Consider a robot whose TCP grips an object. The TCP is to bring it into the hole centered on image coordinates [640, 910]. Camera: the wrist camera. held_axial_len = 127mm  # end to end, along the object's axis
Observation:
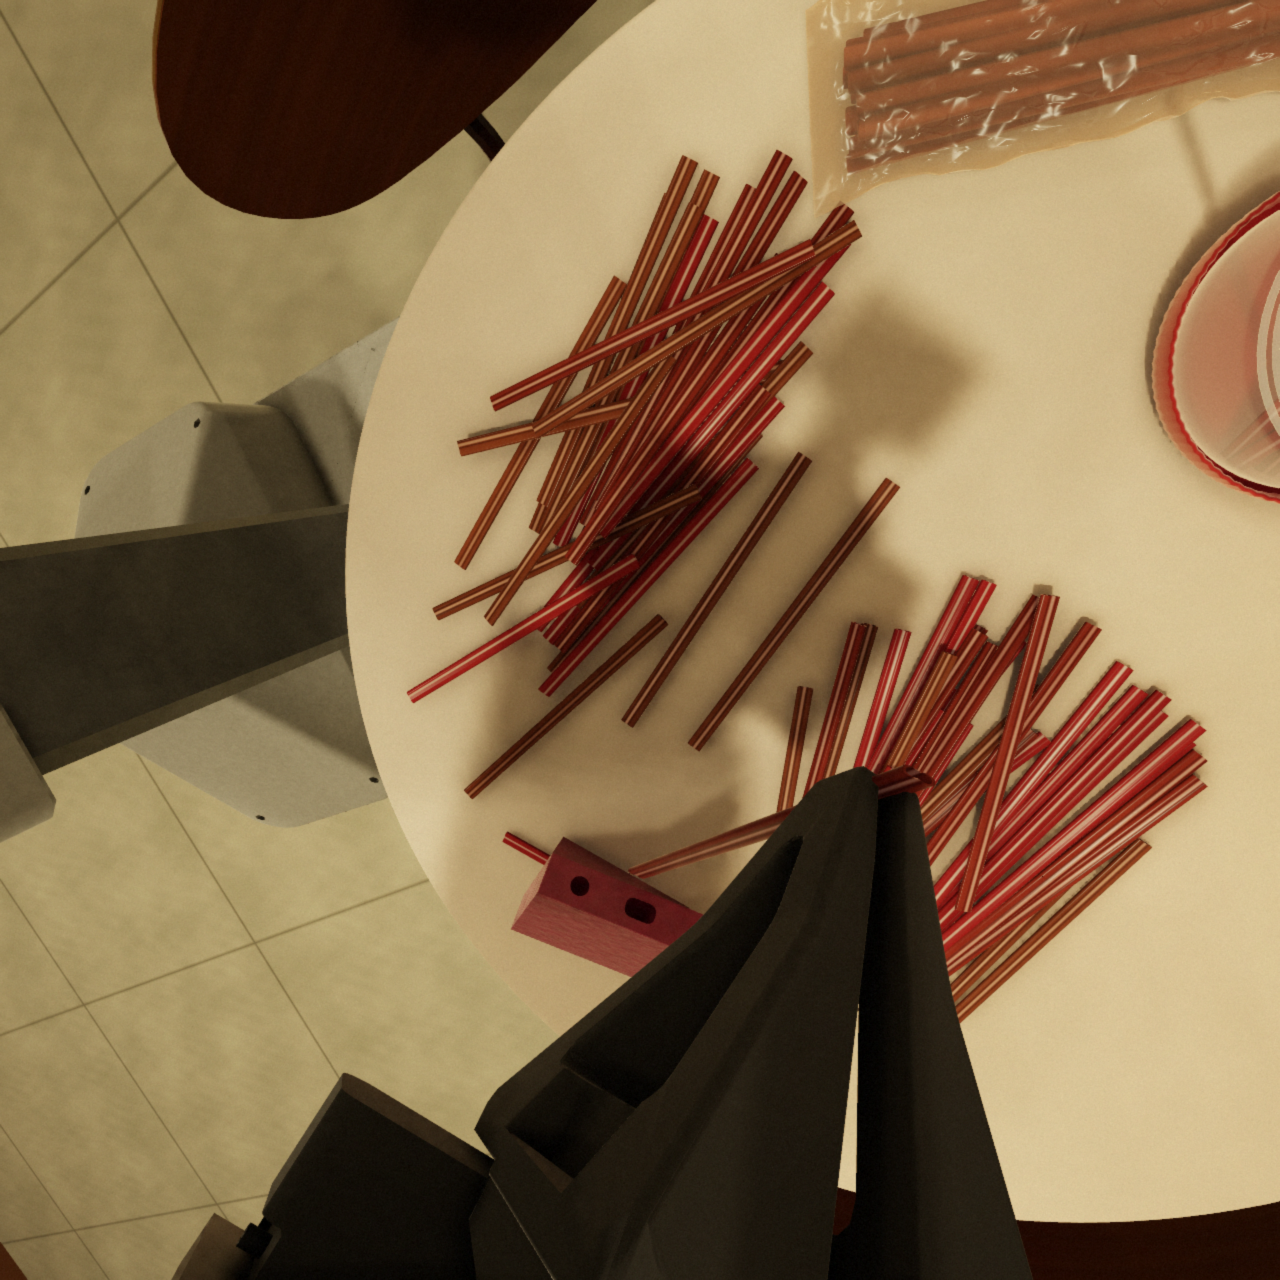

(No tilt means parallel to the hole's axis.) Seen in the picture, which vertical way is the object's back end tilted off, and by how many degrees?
Down, 8°
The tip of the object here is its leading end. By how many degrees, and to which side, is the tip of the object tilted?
3° to the left
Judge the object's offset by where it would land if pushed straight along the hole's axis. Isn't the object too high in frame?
Yes
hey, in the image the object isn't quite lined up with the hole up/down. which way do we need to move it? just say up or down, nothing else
down
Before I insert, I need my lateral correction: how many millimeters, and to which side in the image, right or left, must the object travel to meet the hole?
8.2 mm, right
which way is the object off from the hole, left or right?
left
